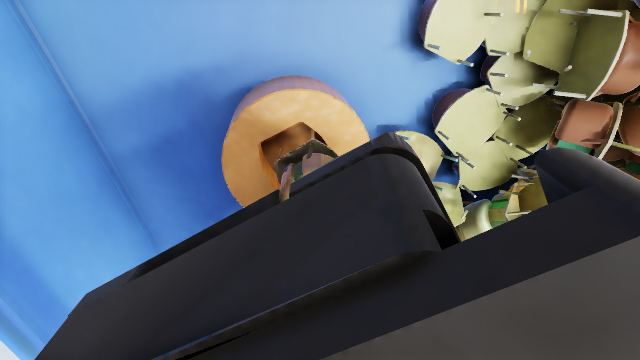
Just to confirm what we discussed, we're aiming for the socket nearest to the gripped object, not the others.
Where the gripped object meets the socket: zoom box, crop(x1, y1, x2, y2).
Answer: crop(230, 70, 430, 270)
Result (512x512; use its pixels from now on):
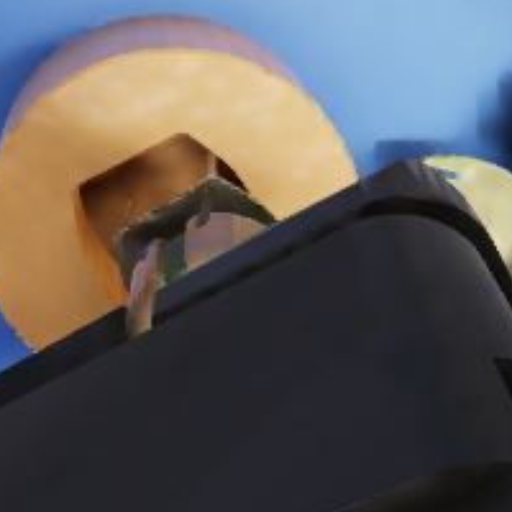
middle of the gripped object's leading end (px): (217, 243)
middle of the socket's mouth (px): (176, 243)
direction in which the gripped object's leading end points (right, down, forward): [-0.02, -0.50, 0.87]
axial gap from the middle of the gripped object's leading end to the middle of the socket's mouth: 1.4 mm
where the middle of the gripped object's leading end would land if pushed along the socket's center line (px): (216, 240)
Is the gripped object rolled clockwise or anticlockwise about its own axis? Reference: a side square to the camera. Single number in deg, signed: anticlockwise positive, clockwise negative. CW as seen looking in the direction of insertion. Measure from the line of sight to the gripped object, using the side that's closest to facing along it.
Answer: 31.7
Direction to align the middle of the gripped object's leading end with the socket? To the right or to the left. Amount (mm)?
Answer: left, 6.9 mm
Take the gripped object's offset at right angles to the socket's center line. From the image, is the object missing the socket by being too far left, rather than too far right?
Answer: No
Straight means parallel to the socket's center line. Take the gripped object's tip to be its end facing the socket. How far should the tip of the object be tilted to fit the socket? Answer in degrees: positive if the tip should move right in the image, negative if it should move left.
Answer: -6.3°
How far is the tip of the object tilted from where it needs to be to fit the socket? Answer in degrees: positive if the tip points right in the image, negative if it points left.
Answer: +6.3°
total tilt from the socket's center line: 6.5°
